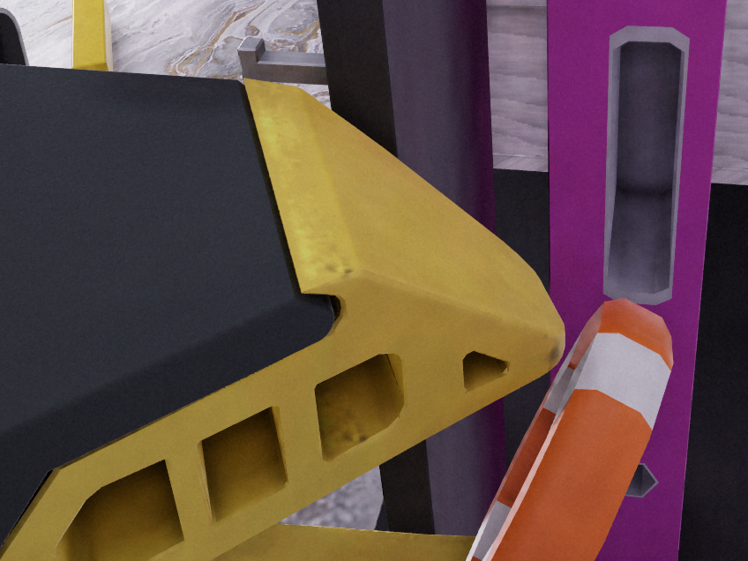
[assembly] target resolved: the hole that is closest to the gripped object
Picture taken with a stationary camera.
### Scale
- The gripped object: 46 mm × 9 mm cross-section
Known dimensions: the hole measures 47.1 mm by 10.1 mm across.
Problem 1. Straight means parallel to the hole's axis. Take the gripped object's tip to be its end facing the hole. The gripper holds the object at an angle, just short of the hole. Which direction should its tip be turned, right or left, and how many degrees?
Left, 11.1 degrees

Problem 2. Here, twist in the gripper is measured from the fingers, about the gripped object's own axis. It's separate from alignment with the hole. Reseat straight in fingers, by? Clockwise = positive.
-18.9°

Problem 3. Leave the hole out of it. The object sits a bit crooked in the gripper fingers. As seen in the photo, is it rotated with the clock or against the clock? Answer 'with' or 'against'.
with

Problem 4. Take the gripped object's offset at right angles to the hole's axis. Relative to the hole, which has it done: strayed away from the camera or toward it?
away

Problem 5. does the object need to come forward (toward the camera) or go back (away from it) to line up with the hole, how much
forward, 7 mm

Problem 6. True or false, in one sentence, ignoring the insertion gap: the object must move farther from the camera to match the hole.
False, it must not move farther from the camera.

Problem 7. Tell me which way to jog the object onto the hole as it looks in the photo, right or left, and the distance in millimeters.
Right, 3 millimeters

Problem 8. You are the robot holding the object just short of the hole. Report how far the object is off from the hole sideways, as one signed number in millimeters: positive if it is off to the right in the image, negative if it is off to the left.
-3 mm

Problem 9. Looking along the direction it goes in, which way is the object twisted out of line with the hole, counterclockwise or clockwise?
It's twisted 21.2° clockwise out of line.

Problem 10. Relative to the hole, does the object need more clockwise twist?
No.

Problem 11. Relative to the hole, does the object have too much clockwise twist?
Yes.
